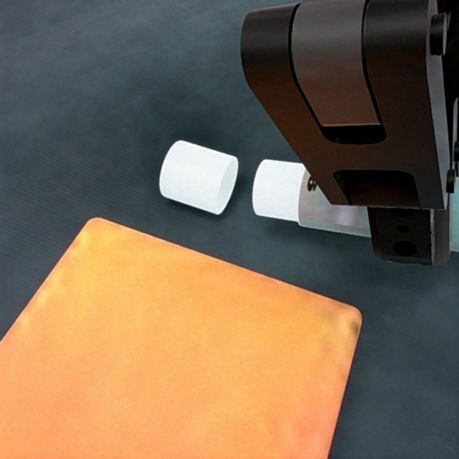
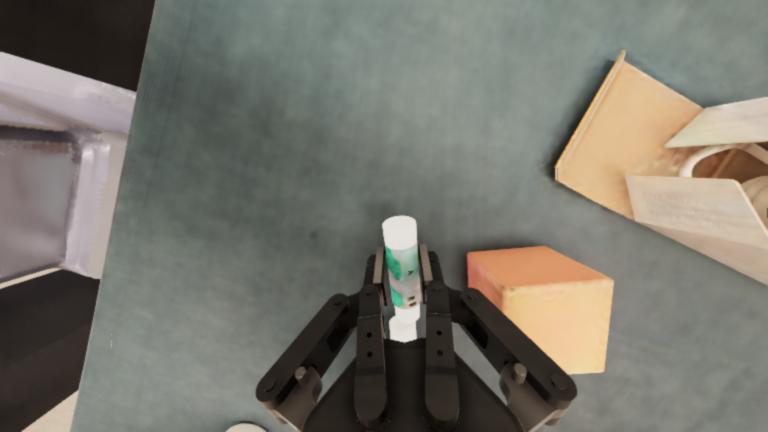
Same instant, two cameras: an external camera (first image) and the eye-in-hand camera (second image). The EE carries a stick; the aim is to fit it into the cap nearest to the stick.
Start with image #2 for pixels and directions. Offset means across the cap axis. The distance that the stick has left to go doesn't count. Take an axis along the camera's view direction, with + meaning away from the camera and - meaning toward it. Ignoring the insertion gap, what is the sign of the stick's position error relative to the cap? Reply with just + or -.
-

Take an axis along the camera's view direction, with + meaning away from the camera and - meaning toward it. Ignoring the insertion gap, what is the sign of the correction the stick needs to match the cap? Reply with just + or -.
+

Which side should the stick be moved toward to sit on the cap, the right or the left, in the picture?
left

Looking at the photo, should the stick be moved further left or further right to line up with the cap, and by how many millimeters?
Further left, 5 mm

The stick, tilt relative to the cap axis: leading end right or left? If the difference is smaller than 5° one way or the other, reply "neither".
neither

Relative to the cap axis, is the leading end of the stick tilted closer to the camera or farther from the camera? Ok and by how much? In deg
12° farther

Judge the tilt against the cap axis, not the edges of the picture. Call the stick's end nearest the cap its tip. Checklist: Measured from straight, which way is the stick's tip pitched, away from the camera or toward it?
The tip is pitched 12° away from the camera.
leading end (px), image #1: [262, 187]
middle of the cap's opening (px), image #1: [227, 186]
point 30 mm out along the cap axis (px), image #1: [300, 209]
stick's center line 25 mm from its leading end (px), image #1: [330, 196]
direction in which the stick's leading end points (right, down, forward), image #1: [-0.92, -0.16, 0.36]
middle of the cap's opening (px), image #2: [402, 322]
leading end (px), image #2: [407, 313]
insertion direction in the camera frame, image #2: [0.08, 0.98, 0.20]
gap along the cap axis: 15 mm
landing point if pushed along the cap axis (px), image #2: [408, 330]
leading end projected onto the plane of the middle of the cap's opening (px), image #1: [222, 174]
